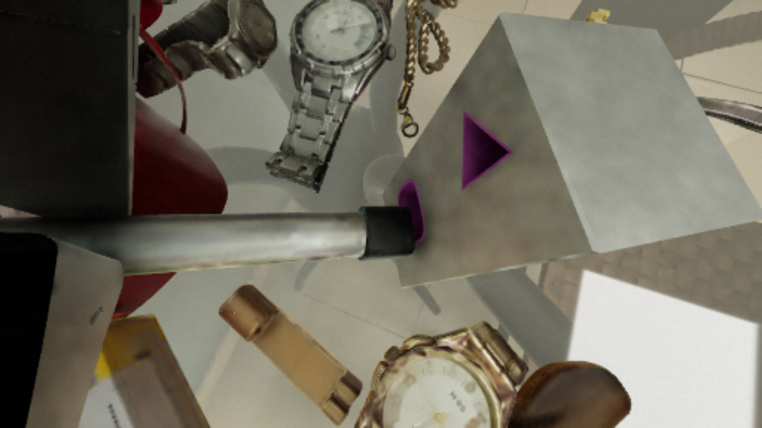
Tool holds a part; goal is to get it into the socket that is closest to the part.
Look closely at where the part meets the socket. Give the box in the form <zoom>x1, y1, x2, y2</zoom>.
<zoom>240, 100, 530, 390</zoom>
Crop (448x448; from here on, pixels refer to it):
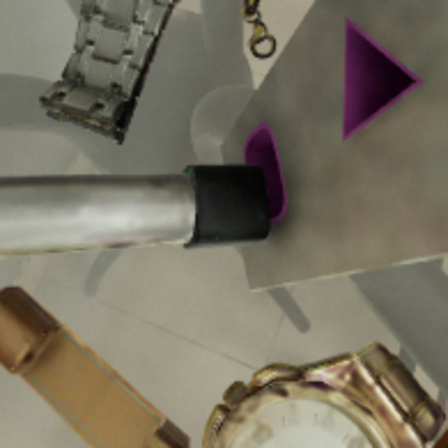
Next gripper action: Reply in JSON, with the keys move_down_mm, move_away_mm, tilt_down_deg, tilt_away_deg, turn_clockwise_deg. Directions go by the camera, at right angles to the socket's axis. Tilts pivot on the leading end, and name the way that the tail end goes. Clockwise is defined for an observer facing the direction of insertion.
{"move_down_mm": -5.2, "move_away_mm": -3.9, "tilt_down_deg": 5, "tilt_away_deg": 5, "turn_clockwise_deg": 0}
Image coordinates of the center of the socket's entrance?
[262, 176]
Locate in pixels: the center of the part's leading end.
[256, 204]
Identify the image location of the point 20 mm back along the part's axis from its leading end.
[154, 209]
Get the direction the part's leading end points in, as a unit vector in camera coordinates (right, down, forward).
[0.93, -0.02, 0.36]
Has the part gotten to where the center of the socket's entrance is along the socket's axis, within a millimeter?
Yes
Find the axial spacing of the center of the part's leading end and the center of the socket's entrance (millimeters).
0.5
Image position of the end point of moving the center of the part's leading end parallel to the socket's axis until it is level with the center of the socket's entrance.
[259, 204]
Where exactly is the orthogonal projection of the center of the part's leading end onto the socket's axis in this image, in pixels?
[260, 176]
